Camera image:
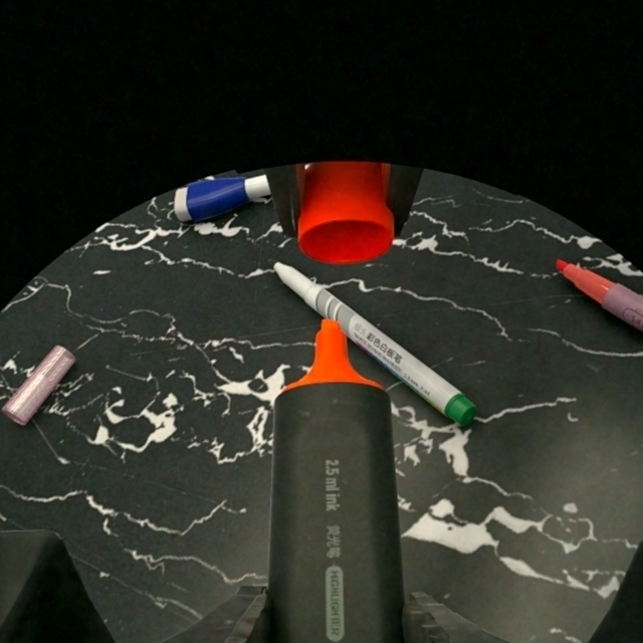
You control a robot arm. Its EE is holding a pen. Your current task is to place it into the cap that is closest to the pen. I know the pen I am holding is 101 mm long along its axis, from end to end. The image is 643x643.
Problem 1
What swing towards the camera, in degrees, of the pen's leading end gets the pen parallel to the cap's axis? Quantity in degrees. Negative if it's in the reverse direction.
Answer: 1
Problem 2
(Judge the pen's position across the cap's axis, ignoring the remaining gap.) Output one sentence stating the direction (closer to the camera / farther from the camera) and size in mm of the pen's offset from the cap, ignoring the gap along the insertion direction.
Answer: The pen is 2.2 mm farther from the camera.
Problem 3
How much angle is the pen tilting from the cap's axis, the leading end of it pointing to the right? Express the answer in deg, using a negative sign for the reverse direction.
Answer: -1
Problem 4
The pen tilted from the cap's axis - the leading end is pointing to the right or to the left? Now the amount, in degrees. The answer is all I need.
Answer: 1 degree left
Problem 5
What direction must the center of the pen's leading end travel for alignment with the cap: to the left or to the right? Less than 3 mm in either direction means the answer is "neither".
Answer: Right
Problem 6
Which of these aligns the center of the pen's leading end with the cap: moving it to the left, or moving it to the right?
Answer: Right
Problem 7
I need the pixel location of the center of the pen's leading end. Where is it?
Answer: [330, 319]
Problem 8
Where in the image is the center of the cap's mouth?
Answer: [346, 242]
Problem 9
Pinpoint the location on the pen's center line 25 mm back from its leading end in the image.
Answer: [332, 396]
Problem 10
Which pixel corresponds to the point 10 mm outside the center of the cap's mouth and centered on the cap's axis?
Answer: [346, 266]
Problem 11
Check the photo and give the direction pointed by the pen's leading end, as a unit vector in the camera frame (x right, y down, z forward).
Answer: [0.00, -0.73, 0.68]
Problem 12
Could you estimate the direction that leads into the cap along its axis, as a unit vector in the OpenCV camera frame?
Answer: [0.01, -0.74, 0.67]
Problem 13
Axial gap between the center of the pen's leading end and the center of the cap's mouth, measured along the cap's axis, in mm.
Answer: 27.4 mm
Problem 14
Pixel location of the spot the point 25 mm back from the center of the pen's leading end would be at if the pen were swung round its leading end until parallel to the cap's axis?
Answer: [330, 397]
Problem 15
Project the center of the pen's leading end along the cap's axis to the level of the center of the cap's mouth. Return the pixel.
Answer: [330, 247]
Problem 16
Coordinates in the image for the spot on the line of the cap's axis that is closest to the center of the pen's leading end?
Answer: [347, 313]
